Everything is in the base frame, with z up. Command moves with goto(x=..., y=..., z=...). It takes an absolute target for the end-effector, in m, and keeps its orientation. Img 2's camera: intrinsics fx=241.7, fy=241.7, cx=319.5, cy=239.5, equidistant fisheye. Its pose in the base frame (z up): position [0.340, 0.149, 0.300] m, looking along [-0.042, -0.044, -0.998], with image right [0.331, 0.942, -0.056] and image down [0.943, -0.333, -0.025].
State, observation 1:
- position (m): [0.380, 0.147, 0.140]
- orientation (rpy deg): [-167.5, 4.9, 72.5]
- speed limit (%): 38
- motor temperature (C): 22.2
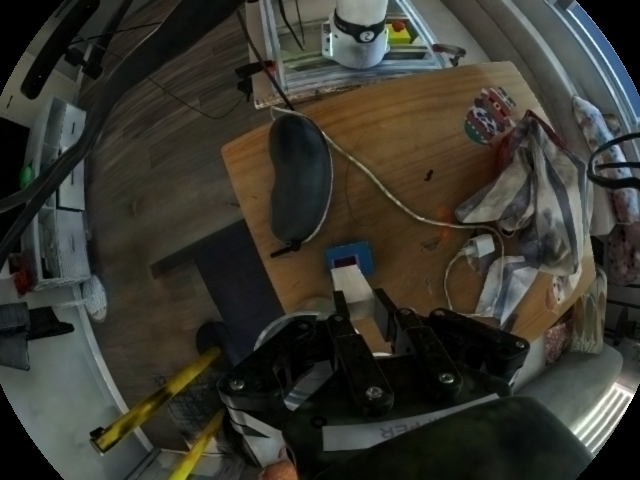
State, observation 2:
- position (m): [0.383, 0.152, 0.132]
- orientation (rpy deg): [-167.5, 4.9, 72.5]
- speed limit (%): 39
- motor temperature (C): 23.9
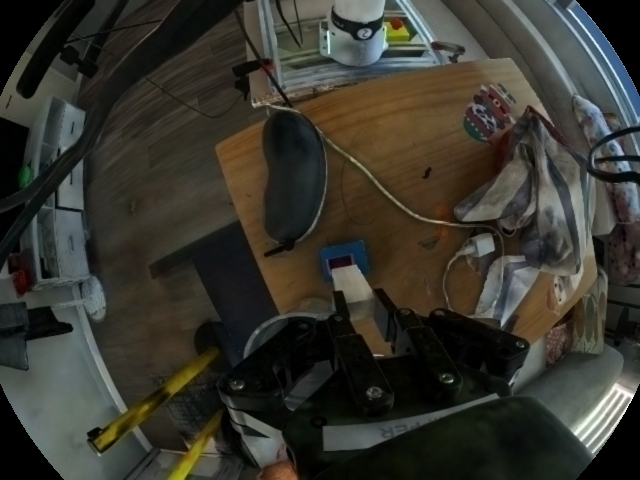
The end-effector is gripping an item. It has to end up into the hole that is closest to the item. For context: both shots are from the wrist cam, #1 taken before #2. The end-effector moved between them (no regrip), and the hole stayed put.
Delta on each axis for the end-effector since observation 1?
[0.003, 0.005, -0.008]

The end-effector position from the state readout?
[0.383, 0.152, 0.132]

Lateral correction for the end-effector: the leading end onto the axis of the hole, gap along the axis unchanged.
goto(x=0.375, y=0.151, z=0.132)

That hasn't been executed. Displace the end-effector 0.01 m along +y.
goto(x=0.383, y=0.162, z=0.132)
